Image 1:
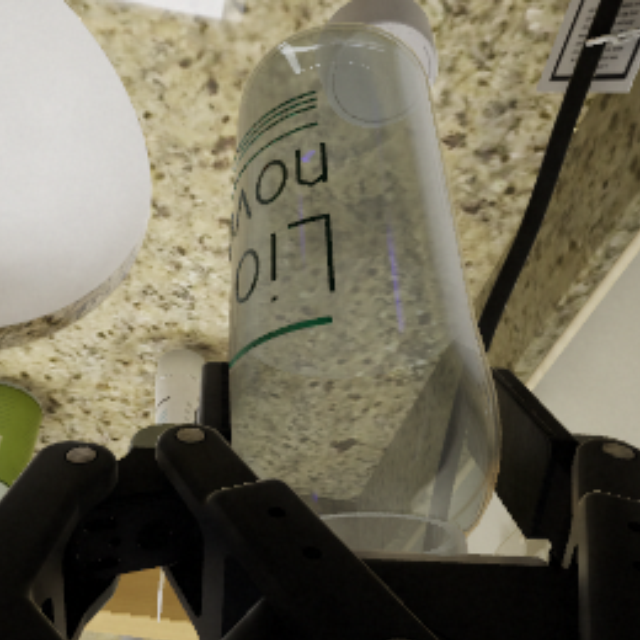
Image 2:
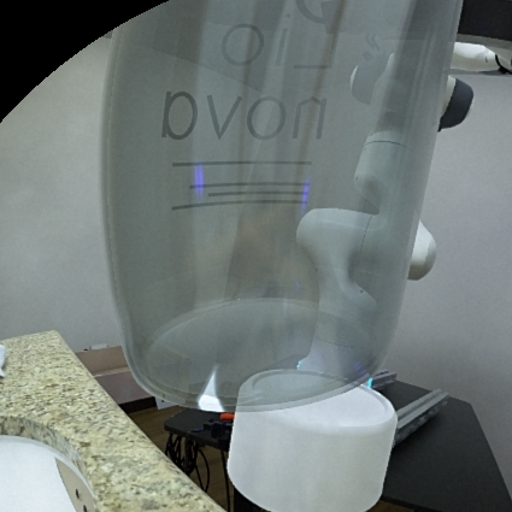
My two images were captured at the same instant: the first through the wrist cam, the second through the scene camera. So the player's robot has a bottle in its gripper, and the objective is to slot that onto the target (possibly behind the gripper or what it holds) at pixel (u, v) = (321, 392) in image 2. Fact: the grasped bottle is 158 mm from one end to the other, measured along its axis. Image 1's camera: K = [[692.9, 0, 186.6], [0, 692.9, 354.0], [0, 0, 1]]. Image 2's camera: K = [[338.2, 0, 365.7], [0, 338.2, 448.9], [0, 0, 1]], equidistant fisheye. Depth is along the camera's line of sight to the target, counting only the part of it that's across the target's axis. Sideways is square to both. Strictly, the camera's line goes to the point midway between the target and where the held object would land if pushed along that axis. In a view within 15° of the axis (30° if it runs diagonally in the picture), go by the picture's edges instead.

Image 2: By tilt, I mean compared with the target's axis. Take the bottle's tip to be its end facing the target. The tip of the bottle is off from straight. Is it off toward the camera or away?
away

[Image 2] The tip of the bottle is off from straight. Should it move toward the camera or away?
toward

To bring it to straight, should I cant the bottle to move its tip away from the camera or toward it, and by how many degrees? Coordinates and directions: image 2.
Tip toward the camera, 13°

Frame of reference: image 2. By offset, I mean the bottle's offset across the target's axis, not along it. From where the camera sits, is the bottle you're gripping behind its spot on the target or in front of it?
Behind

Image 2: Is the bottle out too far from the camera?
Yes

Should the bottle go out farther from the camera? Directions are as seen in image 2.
No

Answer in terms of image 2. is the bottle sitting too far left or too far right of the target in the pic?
too far left

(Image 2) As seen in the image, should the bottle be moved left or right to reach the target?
Right

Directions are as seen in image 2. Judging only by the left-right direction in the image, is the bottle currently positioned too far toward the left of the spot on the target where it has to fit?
Yes

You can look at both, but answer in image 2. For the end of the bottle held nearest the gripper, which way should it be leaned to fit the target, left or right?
right

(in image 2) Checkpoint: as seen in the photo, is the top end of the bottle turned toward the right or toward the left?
left
